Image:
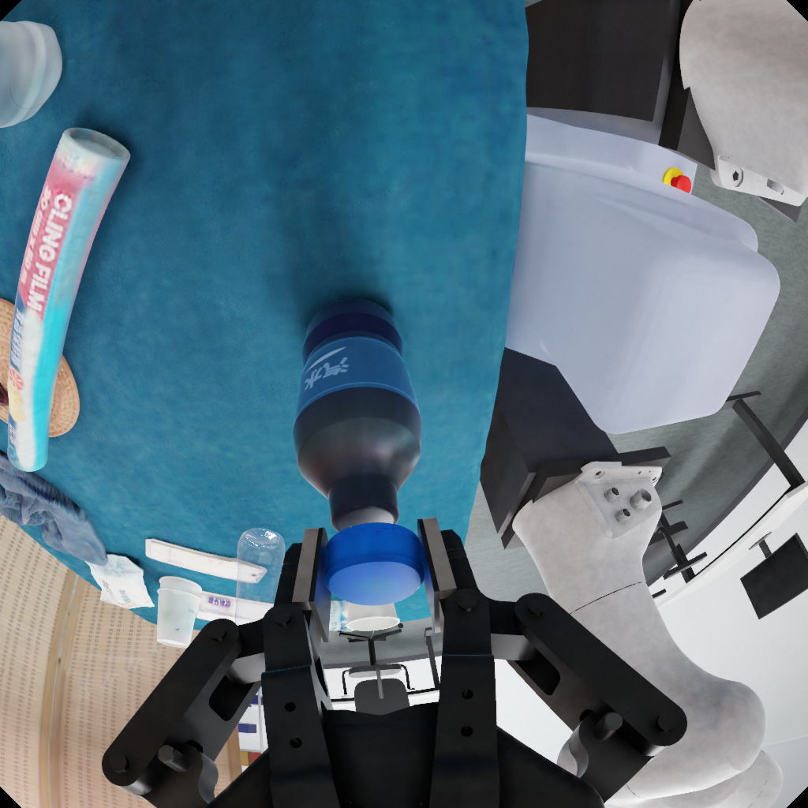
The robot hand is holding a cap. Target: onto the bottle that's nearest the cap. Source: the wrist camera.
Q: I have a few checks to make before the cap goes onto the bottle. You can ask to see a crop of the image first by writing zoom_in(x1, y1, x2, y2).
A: zoom_in(270, 450, 430, 610)
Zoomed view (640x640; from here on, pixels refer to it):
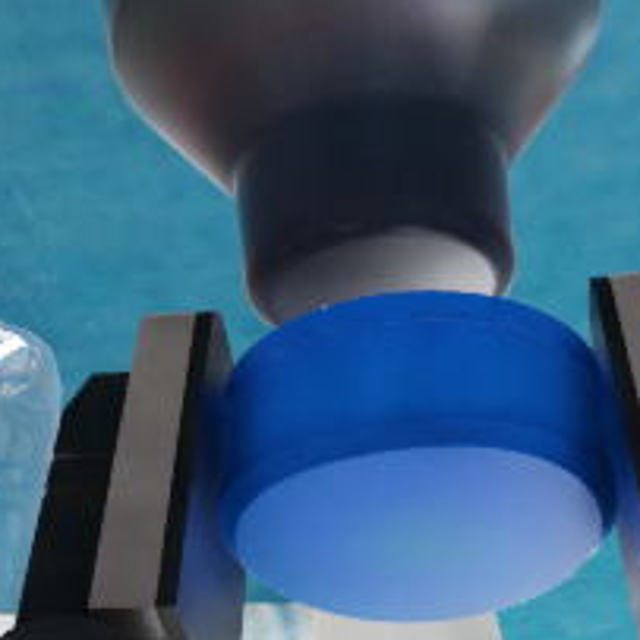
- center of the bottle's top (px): x=382, y=295
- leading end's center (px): x=413, y=404
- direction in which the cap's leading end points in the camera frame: [-0.11, -0.52, 0.85]
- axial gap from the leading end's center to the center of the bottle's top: 16.8 mm
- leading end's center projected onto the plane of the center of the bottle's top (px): x=396, y=250
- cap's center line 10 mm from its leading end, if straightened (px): x=425, y=504
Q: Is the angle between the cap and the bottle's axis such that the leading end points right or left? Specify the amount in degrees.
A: 2° right
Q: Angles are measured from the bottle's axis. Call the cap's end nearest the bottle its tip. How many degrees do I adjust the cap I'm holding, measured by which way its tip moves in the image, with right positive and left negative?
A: -2°
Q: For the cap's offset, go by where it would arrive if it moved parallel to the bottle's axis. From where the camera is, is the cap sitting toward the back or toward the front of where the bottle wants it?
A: front
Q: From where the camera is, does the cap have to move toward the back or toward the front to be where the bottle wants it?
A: back
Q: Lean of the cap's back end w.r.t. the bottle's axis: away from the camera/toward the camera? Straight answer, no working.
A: toward
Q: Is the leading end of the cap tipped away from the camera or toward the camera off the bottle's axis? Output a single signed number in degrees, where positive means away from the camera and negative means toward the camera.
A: 11
